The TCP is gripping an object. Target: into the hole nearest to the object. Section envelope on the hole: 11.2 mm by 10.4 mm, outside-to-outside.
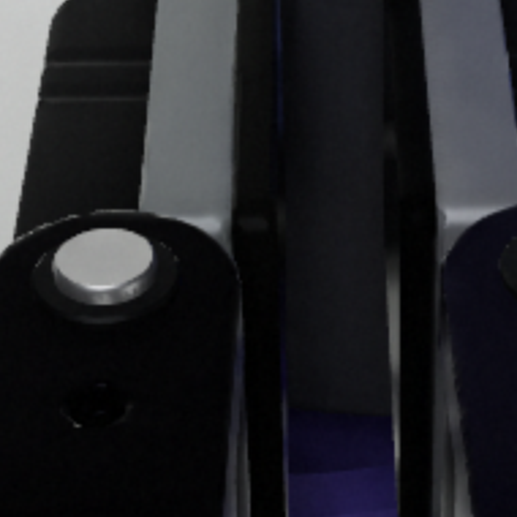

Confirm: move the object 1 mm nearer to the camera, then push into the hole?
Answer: No. Roll the object 20 degrees anticlockwise, as seen from its rear end. Then make that move, and push it straight in.
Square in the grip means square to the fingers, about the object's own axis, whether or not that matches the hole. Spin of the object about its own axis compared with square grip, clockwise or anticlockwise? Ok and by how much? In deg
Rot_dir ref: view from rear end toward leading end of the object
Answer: 10 degrees clockwise
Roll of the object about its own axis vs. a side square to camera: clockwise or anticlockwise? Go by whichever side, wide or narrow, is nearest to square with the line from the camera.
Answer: Clockwise
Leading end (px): (347, 381)
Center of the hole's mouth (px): (350, 424)
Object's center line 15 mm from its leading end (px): (343, 202)
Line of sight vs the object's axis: 54 degrees
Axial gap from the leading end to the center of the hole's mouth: 3 mm
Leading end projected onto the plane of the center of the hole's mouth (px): (348, 416)
